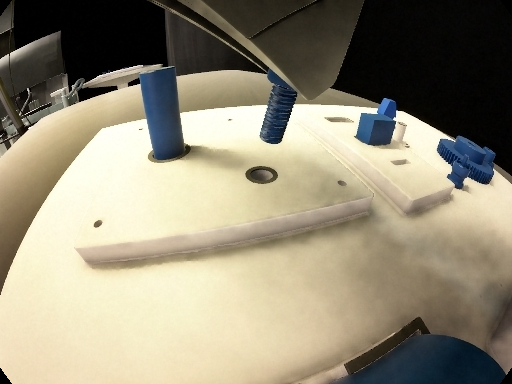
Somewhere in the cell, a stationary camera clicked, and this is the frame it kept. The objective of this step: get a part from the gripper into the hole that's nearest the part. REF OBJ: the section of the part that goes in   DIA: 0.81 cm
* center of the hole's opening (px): [261, 174]
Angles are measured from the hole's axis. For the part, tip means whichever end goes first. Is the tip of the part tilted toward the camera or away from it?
away
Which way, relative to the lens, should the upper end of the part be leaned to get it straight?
Away from the lens
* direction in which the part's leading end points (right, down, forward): [-0.21, 0.67, 0.71]
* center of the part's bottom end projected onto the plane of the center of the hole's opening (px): [268, 175]
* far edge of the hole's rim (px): [262, 168]
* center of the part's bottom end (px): [270, 137]
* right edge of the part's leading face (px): [282, 140]
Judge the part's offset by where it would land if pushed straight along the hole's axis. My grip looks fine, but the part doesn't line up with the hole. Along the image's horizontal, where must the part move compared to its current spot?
To the left of it.
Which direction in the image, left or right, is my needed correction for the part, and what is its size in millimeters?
Left, 3 mm
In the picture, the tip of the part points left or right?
left
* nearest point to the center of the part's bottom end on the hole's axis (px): [263, 136]
